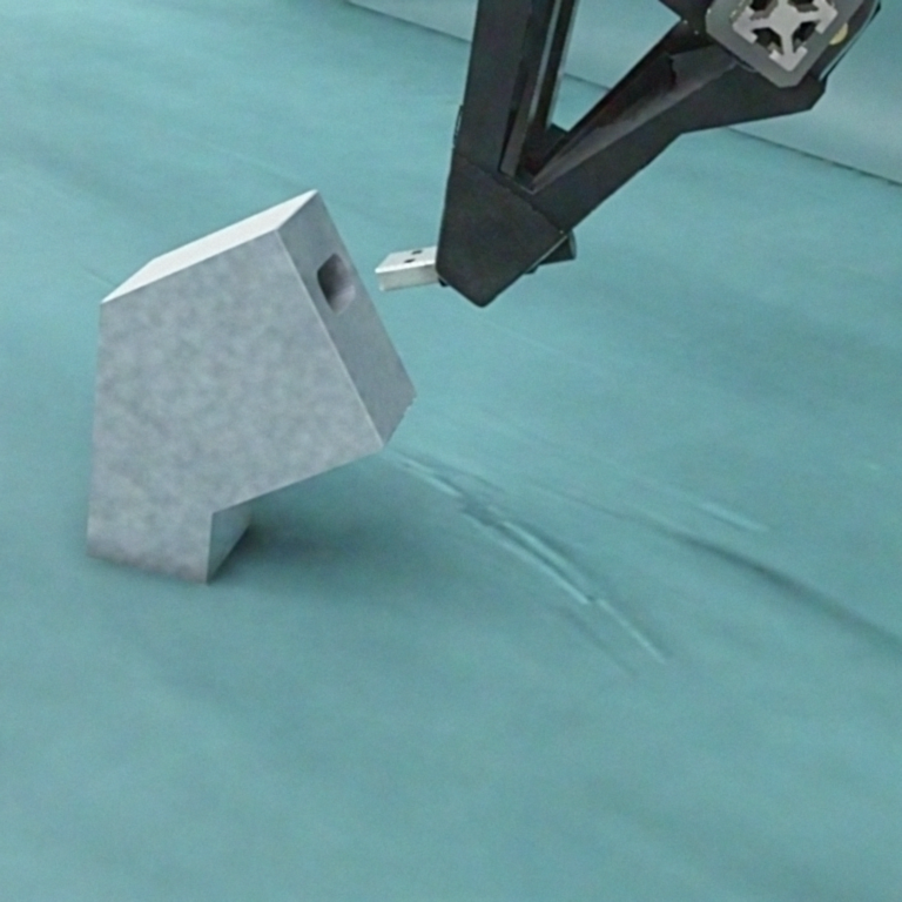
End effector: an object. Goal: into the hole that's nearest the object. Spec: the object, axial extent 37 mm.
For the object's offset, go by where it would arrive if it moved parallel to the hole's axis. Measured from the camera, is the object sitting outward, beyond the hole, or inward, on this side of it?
Inward
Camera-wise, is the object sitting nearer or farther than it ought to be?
nearer
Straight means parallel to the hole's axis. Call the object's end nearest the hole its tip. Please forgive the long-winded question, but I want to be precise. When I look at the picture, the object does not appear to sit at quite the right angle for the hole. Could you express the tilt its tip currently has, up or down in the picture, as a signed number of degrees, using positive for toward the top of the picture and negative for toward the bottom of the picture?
+13°
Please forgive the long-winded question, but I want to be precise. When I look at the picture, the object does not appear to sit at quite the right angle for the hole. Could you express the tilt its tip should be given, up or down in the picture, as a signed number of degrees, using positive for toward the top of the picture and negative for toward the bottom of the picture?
-13°
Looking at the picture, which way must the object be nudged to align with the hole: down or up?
Up
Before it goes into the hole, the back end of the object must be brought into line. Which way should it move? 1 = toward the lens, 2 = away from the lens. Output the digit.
1
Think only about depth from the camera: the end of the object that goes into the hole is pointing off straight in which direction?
Toward the camera
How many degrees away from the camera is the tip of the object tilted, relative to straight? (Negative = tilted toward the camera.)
-2°
